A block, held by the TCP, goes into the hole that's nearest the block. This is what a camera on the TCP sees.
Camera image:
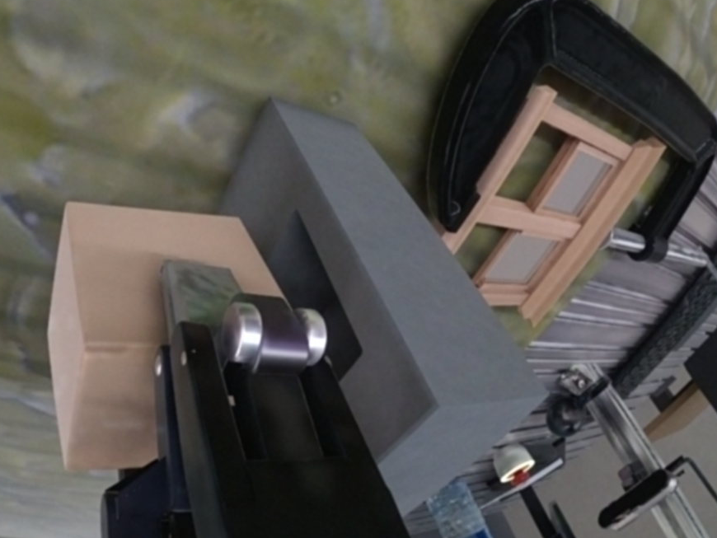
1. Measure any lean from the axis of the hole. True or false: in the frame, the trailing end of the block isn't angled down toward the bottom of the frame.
False
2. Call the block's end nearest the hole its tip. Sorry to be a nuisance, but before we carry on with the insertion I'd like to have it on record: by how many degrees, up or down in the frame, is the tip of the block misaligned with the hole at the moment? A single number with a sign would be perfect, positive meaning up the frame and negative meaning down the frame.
+7°
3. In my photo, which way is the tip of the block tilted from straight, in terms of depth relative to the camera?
Away from the camera
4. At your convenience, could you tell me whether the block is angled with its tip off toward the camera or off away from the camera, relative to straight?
Away
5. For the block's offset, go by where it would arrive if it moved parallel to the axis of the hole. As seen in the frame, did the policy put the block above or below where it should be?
Below
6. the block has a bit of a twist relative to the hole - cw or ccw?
ccw
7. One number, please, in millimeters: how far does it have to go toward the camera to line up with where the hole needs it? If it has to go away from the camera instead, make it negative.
+15.2 mm
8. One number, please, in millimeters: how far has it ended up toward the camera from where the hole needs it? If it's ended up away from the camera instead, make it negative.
-15.2 mm
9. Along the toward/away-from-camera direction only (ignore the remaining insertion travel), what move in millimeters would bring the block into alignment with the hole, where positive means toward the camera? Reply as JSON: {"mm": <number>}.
{"mm": 15.2}
